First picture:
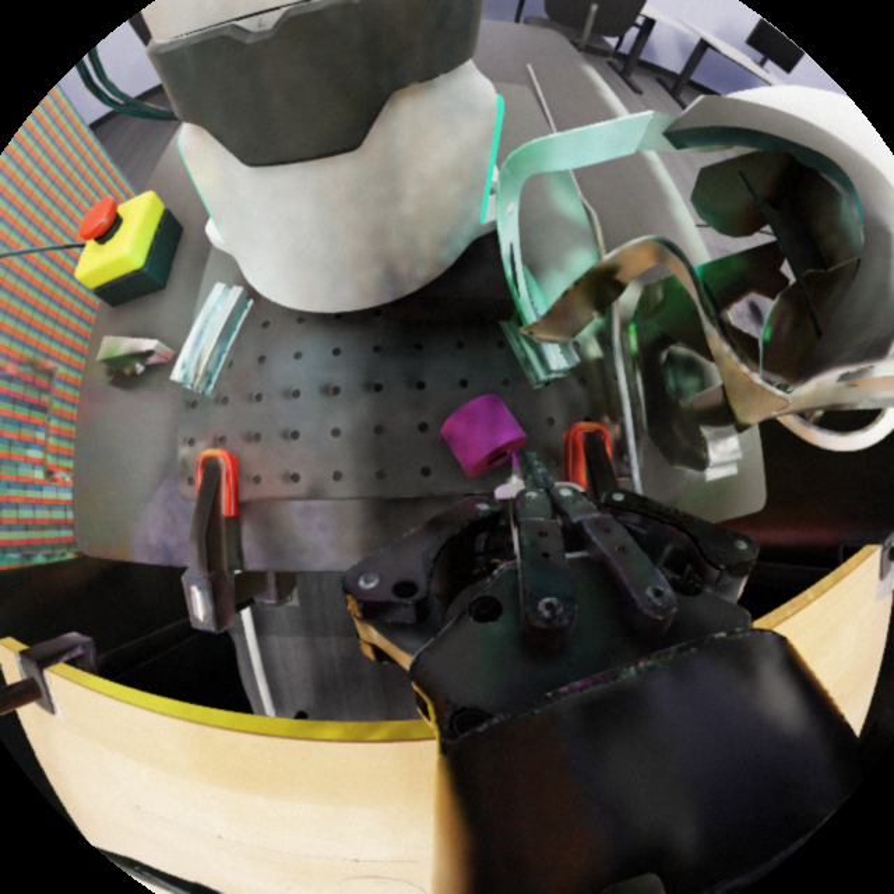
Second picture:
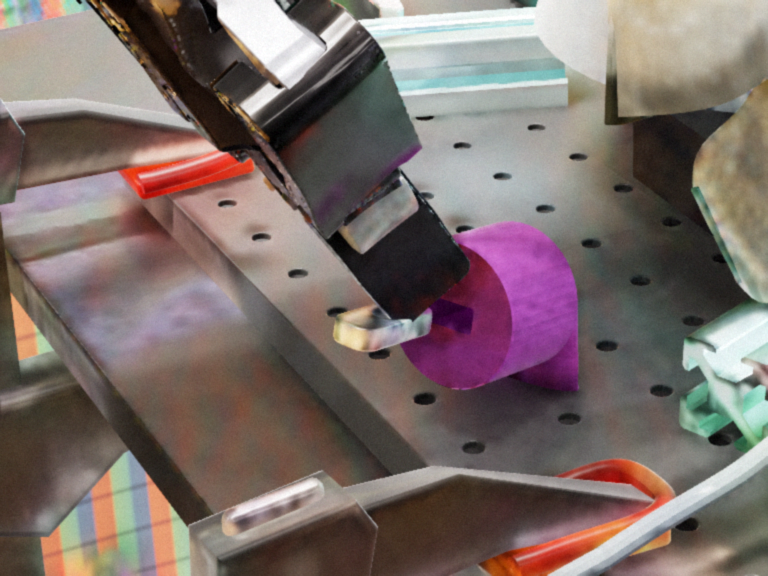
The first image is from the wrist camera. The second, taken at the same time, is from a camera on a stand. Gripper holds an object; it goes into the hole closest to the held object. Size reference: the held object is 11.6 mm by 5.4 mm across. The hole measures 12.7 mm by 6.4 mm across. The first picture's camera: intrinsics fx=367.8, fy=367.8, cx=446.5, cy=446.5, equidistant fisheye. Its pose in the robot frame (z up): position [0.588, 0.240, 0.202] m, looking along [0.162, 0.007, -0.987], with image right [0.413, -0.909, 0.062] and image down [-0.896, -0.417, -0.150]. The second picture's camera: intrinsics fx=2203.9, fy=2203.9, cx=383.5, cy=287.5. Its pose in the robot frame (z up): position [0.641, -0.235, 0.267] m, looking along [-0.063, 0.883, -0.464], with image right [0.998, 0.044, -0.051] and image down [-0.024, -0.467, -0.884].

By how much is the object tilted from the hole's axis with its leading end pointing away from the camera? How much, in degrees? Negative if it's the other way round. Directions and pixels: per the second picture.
0
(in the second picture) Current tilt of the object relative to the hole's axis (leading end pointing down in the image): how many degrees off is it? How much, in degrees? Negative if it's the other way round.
0
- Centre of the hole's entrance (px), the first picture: (498, 457)
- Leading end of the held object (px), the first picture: (510, 476)
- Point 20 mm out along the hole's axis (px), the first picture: (519, 490)
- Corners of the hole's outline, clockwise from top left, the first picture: (488, 461), (509, 449), (508, 453), (487, 465)
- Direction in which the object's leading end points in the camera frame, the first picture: [-0.49, -0.81, 0.32]
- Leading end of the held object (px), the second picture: (418, 313)
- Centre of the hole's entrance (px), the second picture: (450, 315)
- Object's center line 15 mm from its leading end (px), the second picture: (377, 326)
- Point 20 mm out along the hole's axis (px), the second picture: (397, 332)
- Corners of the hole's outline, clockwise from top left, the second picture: (430, 294), (473, 309), (470, 335), (427, 320)
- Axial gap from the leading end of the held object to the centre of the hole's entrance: 0.012 m
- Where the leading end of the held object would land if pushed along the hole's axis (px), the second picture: (448, 304)
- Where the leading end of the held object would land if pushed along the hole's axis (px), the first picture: (497, 456)
